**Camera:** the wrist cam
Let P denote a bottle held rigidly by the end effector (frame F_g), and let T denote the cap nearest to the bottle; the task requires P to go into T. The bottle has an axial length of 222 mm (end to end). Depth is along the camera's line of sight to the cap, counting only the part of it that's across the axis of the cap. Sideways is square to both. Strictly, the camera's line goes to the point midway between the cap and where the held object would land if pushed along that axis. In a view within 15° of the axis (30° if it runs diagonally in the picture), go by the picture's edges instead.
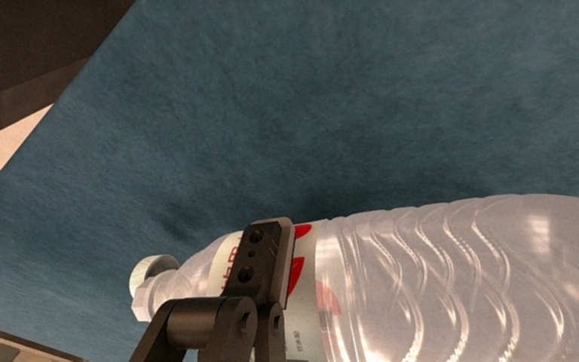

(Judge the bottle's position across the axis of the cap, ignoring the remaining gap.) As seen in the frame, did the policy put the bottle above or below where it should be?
Below
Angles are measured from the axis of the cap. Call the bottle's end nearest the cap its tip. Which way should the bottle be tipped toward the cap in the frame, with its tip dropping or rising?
rising
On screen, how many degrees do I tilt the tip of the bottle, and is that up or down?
2°, up
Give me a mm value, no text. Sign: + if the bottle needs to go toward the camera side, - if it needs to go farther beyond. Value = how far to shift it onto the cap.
-10.2
